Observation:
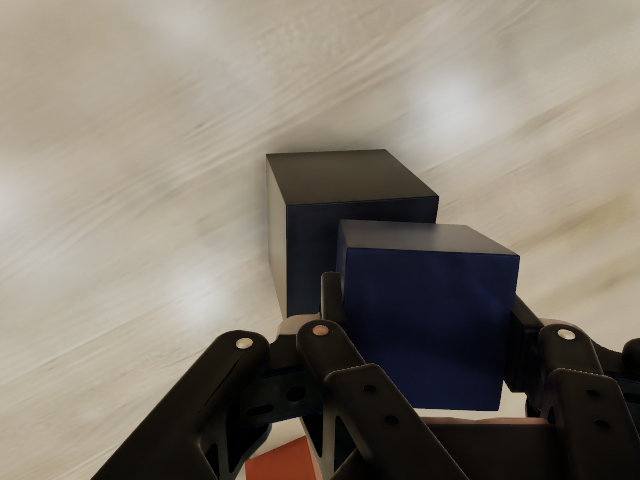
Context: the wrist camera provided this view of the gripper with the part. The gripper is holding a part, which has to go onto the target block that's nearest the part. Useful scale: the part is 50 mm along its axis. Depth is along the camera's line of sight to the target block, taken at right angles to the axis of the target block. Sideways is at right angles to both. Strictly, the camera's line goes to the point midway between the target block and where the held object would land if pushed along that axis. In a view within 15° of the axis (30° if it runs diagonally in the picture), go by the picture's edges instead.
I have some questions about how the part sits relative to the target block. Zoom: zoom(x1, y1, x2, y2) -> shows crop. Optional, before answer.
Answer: zoom(230, 130, 550, 450)
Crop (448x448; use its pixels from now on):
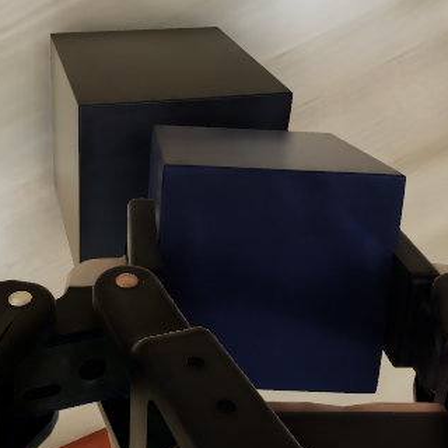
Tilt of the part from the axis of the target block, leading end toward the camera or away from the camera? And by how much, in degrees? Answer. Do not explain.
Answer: 19.8 deg away
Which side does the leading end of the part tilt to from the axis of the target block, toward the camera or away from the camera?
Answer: Away
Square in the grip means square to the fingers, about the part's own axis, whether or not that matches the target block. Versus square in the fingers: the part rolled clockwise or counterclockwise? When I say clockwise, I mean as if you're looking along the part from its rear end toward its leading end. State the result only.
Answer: Clockwise
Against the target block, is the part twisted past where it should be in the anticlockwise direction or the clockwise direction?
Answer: clockwise
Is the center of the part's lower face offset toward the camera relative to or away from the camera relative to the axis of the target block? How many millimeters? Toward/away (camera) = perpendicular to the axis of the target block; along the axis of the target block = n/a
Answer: 1.4 mm toward
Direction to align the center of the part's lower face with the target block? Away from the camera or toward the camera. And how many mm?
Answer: 1.4 mm away
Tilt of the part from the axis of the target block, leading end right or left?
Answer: Right
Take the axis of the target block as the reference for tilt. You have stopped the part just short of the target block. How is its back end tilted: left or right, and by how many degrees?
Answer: Left, 2.4°
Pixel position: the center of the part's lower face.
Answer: (234, 214)
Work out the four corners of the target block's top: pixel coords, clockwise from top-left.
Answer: (77, 105), (295, 91), (267, 267), (79, 290)
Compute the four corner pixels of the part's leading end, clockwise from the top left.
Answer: (152, 124), (331, 132), (312, 299), (142, 291)
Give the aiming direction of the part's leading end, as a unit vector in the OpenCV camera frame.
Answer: [0.00, -0.21, 0.98]
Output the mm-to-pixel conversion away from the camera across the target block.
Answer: 2.6
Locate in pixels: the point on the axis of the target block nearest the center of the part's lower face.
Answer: (205, 236)
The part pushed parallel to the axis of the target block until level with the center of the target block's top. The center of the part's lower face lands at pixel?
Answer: (209, 175)
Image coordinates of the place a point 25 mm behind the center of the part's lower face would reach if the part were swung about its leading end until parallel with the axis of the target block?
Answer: (270, 268)
